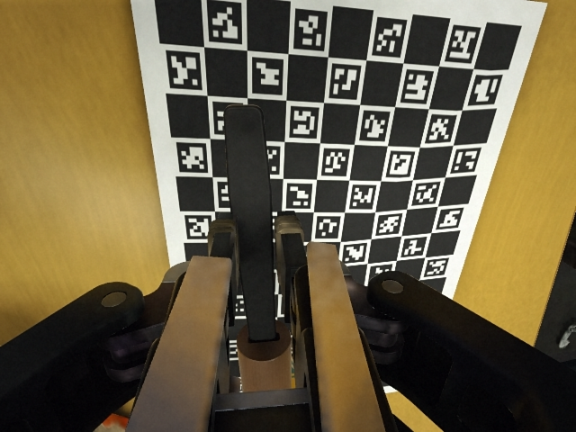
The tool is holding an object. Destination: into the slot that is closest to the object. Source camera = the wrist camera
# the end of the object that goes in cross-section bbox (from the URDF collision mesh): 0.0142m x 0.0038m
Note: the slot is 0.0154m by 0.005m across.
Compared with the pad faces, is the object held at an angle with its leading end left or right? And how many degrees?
3 degrees right

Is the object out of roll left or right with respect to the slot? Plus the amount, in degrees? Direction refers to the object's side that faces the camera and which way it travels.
0 degrees

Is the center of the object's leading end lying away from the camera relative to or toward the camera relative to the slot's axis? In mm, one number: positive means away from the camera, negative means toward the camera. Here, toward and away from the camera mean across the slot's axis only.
-2.8

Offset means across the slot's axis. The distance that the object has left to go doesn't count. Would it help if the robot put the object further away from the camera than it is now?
Yes

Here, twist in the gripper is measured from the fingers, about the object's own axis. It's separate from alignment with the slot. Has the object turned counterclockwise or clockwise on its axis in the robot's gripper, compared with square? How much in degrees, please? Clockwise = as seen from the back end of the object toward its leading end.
0 degrees

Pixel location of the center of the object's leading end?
(263, 337)

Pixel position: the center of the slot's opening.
(263, 337)

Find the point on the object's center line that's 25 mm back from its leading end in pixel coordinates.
(259, 296)

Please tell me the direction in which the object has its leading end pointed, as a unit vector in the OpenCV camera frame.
[0.02, 0.89, 0.46]

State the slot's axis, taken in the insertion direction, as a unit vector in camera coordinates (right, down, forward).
[0.01, 0.89, 0.46]

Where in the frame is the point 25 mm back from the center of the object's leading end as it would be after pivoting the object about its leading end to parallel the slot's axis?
(260, 296)

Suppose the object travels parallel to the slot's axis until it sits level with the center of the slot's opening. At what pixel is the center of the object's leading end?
(263, 342)

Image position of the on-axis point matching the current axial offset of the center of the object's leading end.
(263, 333)
